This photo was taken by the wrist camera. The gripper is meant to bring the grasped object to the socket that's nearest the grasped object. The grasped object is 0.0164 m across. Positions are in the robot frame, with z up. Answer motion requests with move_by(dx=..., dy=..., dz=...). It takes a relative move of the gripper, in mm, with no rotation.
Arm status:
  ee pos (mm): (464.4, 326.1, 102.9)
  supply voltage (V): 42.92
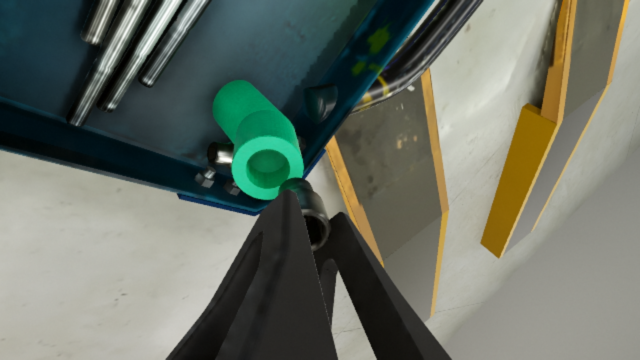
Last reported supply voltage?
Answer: 42.92 V
